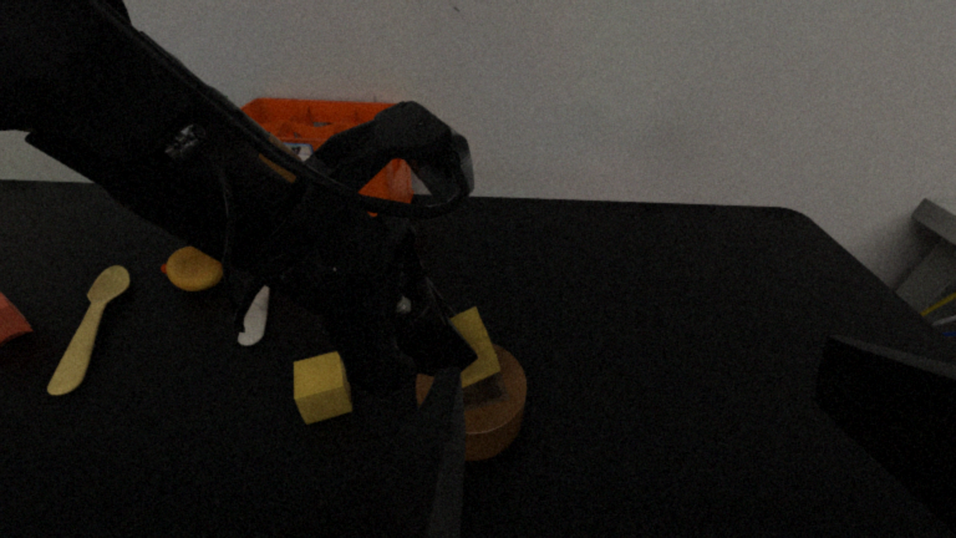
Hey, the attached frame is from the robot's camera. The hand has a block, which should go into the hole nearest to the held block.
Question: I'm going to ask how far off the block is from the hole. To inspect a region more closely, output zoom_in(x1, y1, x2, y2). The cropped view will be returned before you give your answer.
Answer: zoom_in(420, 320, 550, 450)
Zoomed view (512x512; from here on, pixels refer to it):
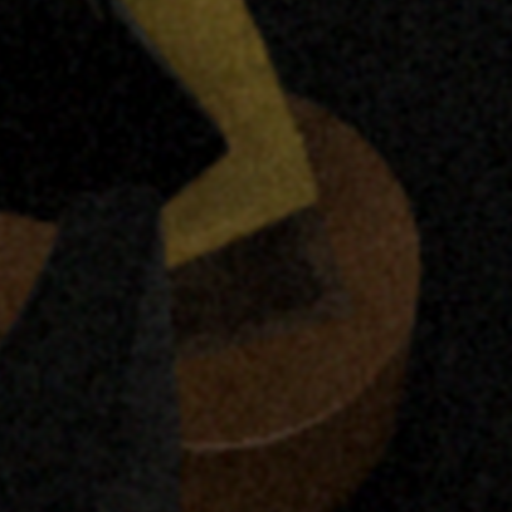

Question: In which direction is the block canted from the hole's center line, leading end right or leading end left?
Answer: right

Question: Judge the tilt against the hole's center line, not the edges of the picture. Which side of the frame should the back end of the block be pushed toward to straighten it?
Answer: Right

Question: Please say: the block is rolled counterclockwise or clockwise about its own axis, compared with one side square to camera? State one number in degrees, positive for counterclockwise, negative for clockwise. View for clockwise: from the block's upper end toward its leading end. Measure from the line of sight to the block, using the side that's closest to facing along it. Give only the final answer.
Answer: 2

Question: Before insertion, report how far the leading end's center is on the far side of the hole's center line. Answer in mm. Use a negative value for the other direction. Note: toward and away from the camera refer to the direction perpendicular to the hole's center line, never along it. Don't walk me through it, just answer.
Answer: 2.2

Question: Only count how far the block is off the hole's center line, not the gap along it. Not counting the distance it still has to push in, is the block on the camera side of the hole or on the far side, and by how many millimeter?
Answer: On the far side, 2.2 mm.

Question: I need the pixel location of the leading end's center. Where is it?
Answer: (201, 172)

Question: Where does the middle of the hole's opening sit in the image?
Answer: (203, 242)

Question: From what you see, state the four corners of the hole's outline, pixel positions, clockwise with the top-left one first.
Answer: (82, 189), (266, 144), (331, 298), (131, 353)

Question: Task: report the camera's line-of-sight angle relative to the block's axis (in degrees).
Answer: 41 deg

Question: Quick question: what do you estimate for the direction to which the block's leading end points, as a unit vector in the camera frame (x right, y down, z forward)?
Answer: [0.23, 0.76, 0.61]

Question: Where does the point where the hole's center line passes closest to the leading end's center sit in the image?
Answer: (204, 182)

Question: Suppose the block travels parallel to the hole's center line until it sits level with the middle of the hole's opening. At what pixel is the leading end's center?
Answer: (201, 232)
